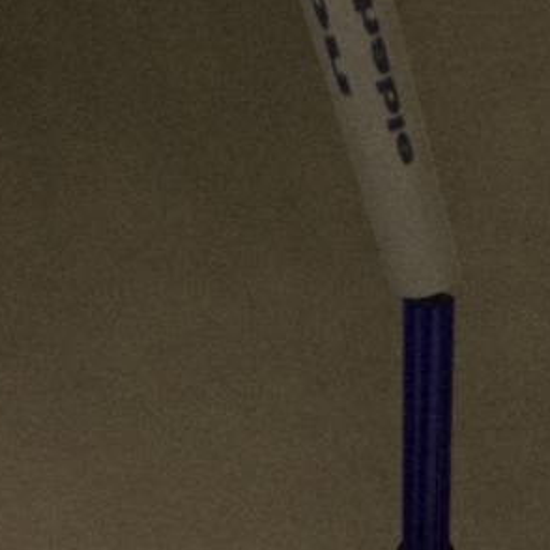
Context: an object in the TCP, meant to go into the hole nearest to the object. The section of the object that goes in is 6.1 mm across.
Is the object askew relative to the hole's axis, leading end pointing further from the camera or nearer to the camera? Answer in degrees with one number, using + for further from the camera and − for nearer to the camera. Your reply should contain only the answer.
10.2
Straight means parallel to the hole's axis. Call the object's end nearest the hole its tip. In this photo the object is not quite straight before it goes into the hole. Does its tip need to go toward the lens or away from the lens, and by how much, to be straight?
Toward the lens, 10.2°
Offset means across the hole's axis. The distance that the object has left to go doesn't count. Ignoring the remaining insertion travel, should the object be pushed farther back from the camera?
Yes.
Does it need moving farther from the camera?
Yes.
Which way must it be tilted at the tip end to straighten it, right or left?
left
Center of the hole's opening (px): (425, 277)
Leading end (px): (428, 299)
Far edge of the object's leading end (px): (425, 290)
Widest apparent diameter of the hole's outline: 59 px
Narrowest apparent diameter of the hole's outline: 30 px
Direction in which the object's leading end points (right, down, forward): [0.01, -0.93, -0.38]
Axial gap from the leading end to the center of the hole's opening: 2 mm
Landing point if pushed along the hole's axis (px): (424, 285)
